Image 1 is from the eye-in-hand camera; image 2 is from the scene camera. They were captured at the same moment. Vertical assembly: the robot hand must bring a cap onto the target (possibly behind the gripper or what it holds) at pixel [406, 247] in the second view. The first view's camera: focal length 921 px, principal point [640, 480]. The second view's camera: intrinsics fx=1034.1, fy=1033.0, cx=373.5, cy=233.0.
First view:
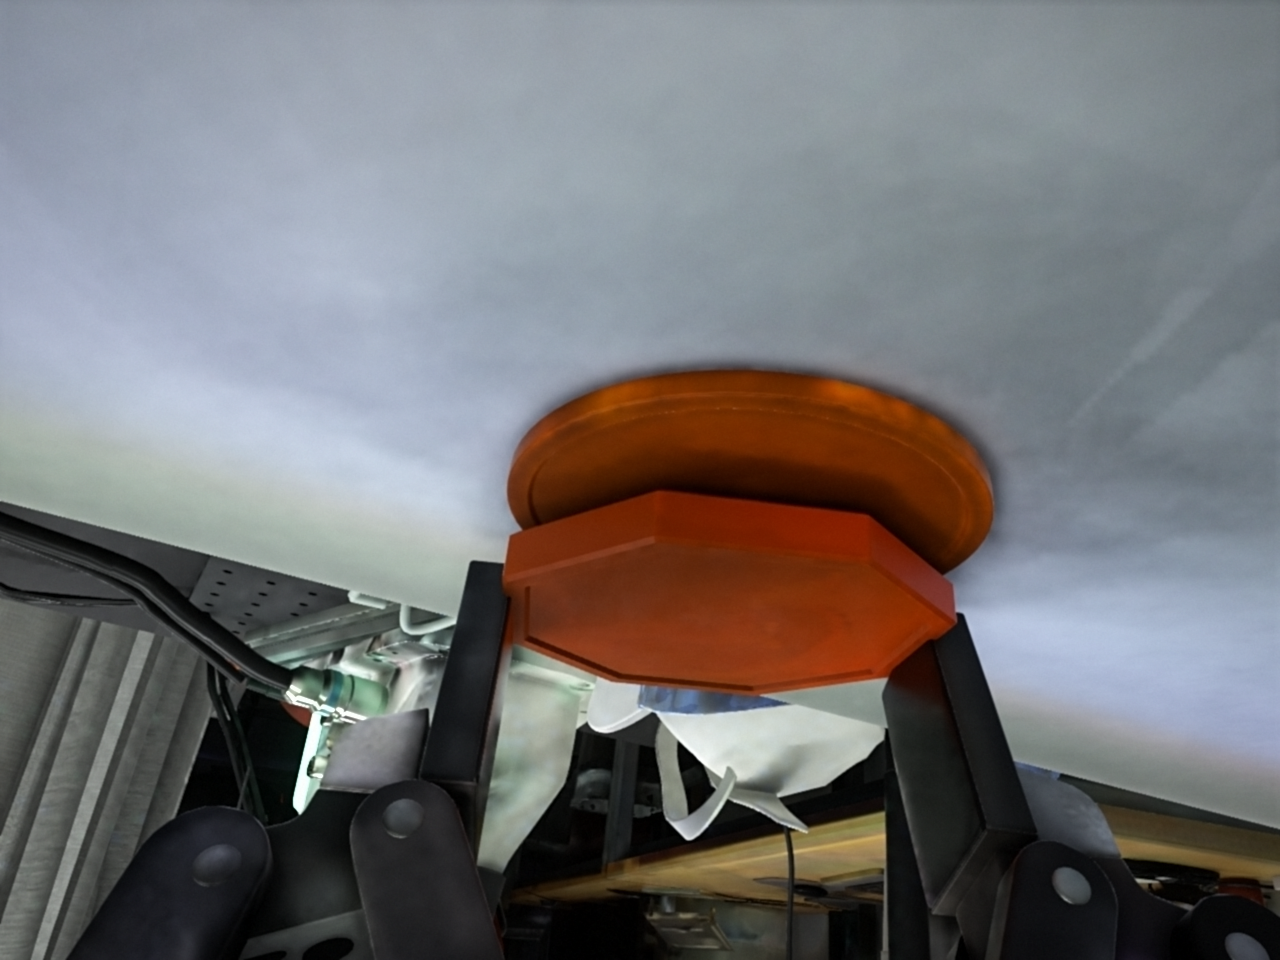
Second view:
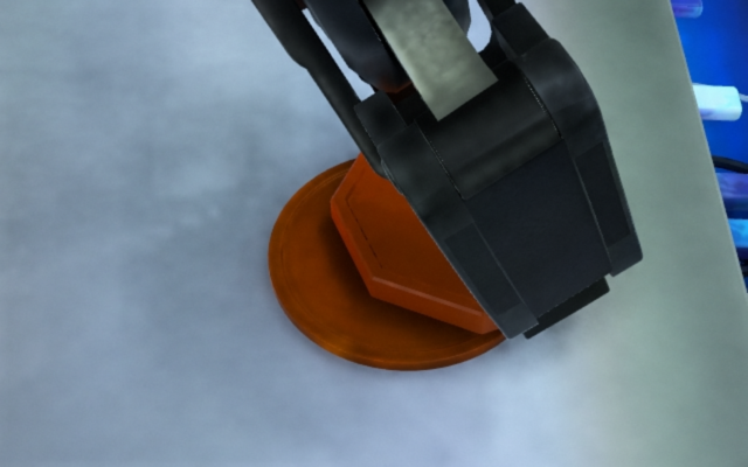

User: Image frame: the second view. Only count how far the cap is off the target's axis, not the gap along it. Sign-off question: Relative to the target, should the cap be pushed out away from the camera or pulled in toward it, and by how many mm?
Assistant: In toward the camera, 7.6 mm

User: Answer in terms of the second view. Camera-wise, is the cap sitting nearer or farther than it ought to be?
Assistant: farther

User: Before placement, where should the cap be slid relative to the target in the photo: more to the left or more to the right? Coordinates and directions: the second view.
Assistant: It should be slid more to the left.

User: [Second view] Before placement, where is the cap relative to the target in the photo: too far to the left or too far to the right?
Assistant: It's too far to the right.

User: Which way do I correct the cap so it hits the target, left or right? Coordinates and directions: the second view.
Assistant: left
